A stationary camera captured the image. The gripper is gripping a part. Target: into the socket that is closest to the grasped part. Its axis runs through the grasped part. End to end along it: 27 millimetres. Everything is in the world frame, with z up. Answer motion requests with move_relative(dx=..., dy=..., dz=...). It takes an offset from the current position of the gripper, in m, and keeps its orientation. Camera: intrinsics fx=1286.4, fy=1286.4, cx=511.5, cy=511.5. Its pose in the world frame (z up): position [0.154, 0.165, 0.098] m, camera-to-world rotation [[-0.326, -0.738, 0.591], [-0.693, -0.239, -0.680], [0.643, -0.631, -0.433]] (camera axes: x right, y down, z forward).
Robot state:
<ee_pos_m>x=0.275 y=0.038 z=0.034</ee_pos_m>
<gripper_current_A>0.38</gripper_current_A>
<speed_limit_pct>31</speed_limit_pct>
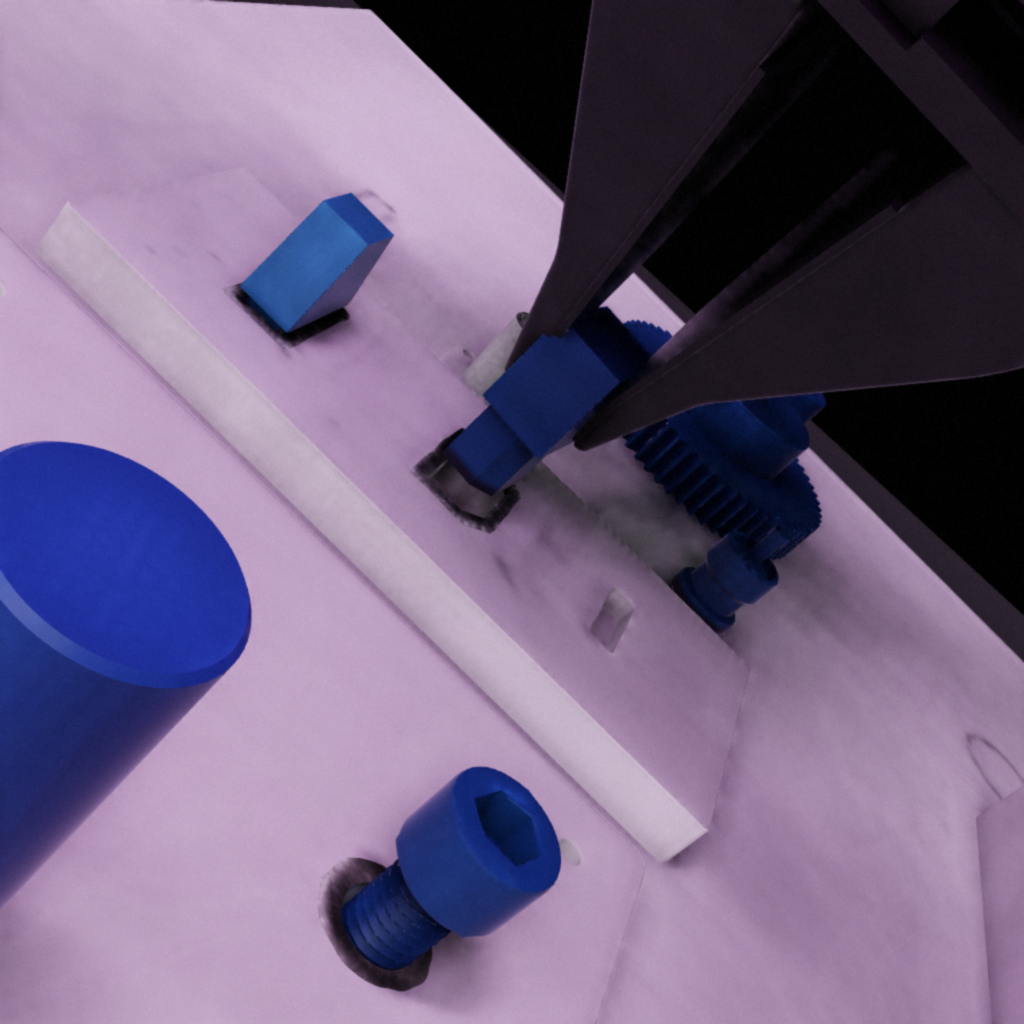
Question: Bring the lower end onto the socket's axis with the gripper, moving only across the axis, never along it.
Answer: move_relative(dx=-0.001, dy=0.000, dz=0.000)

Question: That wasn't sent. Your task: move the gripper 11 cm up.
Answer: move_relative(dx=0.000, dy=0.000, dz=0.110)

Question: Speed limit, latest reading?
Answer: 31%
